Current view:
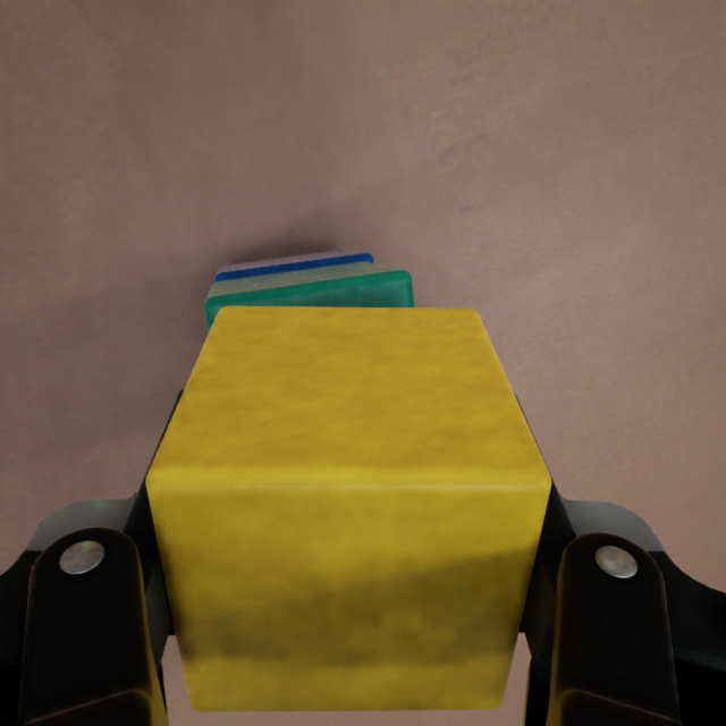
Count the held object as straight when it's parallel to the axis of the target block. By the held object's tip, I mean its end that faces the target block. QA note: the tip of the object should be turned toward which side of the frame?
Left
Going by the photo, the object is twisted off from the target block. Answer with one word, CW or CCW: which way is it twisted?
CW
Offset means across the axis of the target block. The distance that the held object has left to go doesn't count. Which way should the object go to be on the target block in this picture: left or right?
left
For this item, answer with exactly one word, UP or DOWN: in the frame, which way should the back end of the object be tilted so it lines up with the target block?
UP
